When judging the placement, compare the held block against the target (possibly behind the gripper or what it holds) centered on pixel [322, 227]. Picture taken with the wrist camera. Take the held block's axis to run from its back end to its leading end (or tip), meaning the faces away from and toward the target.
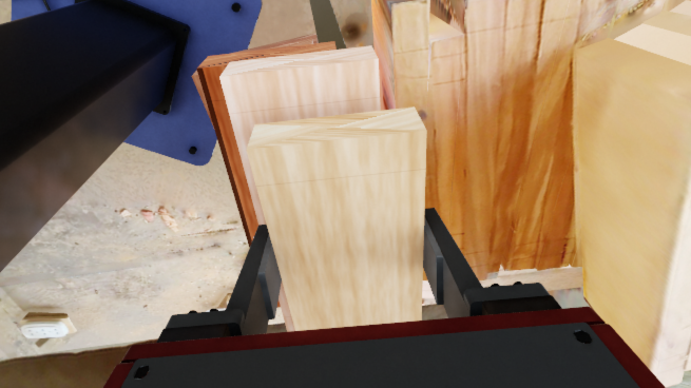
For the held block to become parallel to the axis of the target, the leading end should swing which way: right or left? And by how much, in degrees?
1 degree left
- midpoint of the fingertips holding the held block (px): (348, 239)
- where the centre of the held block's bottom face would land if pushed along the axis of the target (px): (350, 250)
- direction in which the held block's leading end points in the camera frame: [-0.01, -0.50, 0.87]
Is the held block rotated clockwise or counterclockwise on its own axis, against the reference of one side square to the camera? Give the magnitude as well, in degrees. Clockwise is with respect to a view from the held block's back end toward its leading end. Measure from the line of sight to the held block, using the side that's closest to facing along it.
1 degree counterclockwise
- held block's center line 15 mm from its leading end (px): (353, 283)
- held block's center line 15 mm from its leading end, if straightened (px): (353, 283)
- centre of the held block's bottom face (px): (351, 262)
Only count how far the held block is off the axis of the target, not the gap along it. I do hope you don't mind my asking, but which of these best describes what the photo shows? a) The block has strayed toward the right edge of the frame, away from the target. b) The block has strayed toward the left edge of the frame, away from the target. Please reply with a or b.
a
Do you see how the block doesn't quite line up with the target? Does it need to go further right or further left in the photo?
It needs to go further left.
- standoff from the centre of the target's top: 9.2 mm
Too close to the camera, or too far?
Too far.
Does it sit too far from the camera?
Yes.
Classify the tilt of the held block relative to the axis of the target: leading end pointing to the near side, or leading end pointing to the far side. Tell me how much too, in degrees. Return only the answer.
1 degree to the near side
